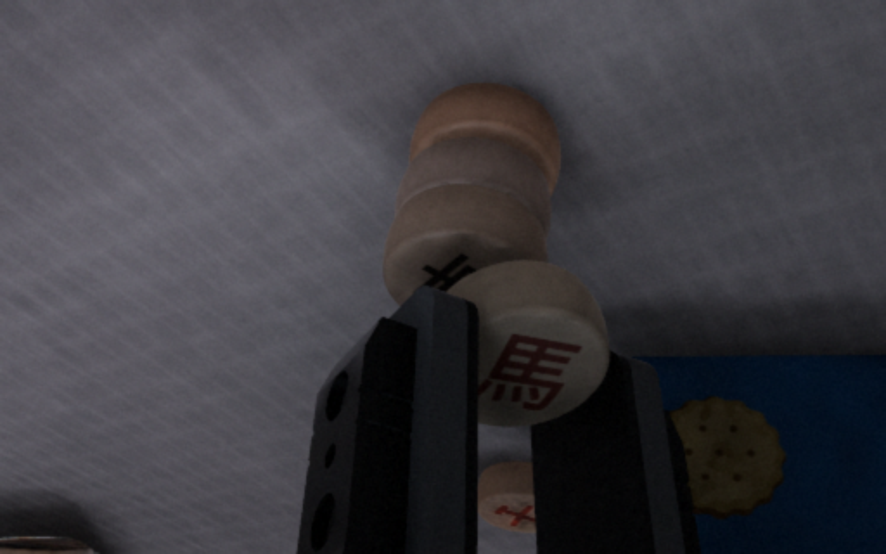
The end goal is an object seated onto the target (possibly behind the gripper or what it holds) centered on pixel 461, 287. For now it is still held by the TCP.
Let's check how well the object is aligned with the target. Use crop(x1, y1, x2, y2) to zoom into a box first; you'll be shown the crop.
crop(310, 80, 730, 500)
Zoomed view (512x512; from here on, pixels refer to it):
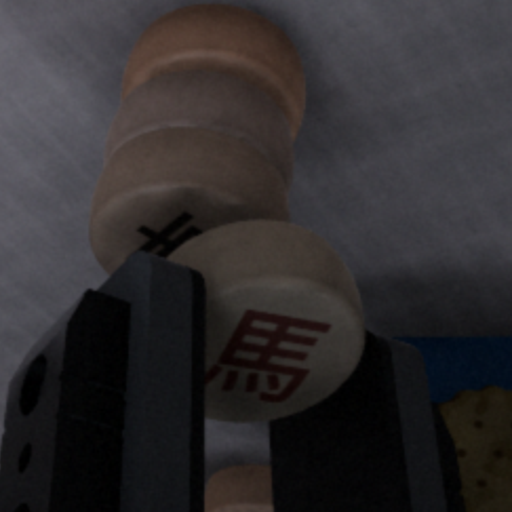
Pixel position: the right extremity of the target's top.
(283, 265)
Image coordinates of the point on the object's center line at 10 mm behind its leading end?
(260, 355)
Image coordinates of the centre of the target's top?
(184, 253)
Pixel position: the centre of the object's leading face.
(245, 292)
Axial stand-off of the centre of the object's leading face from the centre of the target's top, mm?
5.4 mm
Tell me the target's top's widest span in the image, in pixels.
197 px
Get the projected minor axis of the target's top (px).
121 px
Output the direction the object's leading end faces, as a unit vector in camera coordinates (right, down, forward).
[-0.10, -0.67, 0.74]
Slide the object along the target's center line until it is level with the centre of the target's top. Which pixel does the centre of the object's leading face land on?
(249, 257)
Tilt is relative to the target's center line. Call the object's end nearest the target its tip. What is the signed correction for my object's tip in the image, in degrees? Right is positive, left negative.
13°
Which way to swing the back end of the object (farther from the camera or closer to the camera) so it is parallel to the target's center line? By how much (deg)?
Farther, 10°
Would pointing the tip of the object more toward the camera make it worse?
No
